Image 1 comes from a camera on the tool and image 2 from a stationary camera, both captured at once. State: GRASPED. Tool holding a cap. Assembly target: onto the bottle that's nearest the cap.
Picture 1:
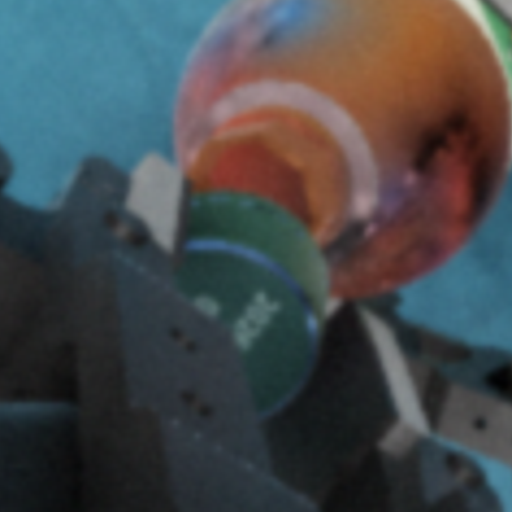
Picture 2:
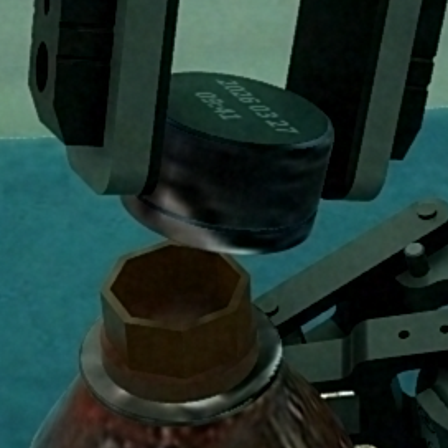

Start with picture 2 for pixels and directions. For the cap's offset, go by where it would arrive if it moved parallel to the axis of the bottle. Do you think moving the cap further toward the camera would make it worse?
Yes

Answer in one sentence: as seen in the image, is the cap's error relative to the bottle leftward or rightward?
Its error is rightward.

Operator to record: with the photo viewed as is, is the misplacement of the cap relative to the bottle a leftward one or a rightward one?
Rightward

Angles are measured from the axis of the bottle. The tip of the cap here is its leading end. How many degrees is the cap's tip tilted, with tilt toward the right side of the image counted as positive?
-12°

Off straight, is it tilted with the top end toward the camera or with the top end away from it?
Top away

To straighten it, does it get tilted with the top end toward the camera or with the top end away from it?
Top toward

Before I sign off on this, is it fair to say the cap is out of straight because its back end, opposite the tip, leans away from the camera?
Yes
